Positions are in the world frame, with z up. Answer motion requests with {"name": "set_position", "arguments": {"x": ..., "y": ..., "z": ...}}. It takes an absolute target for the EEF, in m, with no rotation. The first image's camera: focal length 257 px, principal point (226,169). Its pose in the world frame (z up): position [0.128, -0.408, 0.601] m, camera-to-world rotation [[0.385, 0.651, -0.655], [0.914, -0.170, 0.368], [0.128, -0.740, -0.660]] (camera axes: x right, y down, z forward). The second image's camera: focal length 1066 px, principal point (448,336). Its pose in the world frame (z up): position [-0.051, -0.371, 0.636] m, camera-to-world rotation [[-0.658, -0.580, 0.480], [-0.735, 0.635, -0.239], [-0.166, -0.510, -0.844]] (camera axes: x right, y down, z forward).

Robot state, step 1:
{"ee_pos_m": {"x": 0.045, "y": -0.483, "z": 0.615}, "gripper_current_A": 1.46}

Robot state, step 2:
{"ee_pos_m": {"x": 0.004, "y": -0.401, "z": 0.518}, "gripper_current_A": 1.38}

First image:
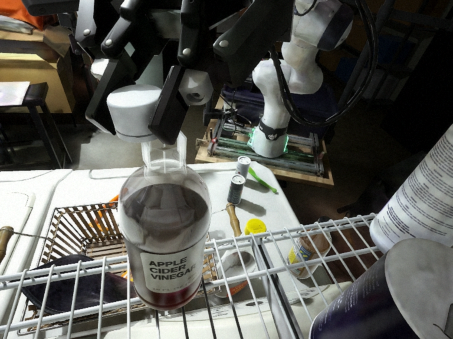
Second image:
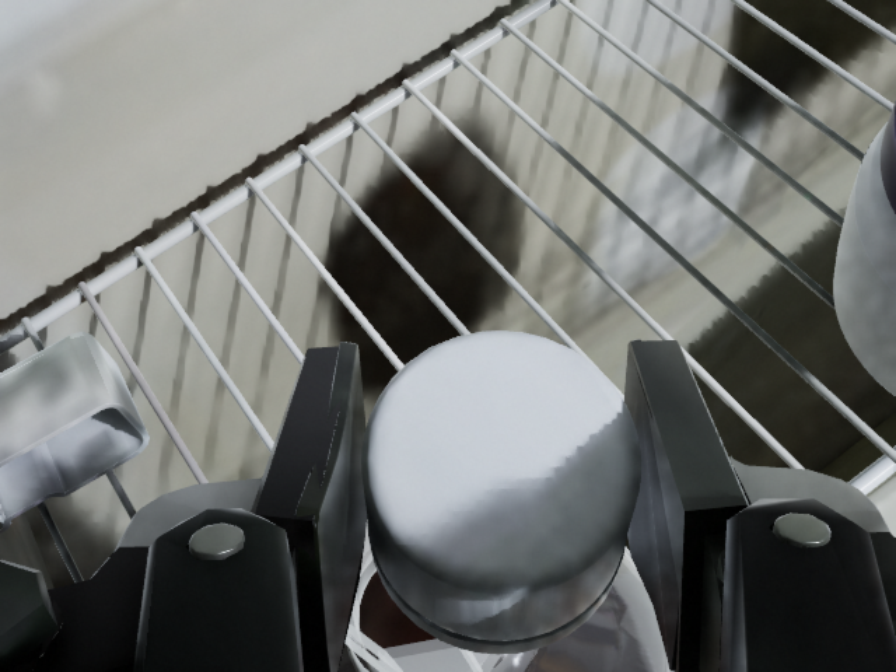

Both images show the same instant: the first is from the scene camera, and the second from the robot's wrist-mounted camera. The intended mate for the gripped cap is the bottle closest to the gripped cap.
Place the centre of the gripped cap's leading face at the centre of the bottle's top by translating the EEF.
{"name": "set_position", "arguments": {"x": 0.010, "y": -0.391, "z": 0.514}}
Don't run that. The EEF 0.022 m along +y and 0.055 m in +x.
{"name": "set_position", "arguments": {"x": 0.059, "y": -0.379, "z": 0.518}}
